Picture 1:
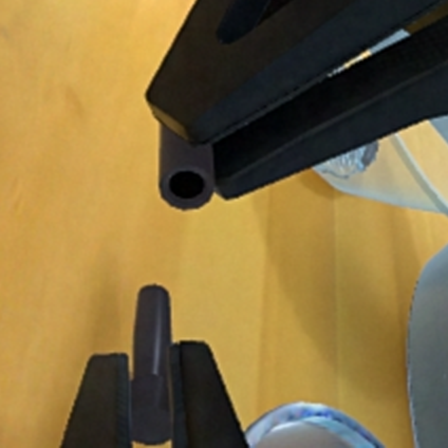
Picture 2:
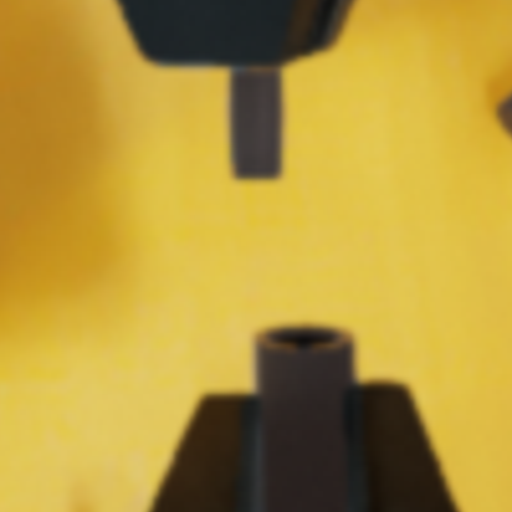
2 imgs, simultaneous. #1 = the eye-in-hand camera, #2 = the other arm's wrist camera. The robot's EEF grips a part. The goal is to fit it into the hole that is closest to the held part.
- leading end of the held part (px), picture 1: [153, 296]
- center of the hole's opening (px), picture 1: [186, 188]
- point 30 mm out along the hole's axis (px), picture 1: [192, 402]
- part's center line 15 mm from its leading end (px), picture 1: [150, 416]
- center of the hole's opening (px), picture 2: [303, 336]
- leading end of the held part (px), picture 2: [257, 176]
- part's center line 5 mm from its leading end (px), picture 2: [256, 120]
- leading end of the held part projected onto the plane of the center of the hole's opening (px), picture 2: [259, 317]
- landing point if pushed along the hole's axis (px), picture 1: [155, 222]

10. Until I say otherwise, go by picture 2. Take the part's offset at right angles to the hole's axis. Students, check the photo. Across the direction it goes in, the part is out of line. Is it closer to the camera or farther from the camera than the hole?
Farther

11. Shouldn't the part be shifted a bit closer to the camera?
Yes

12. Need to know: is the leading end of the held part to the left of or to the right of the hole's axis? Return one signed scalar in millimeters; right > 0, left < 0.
-4

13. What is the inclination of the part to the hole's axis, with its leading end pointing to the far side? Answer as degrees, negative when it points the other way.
0
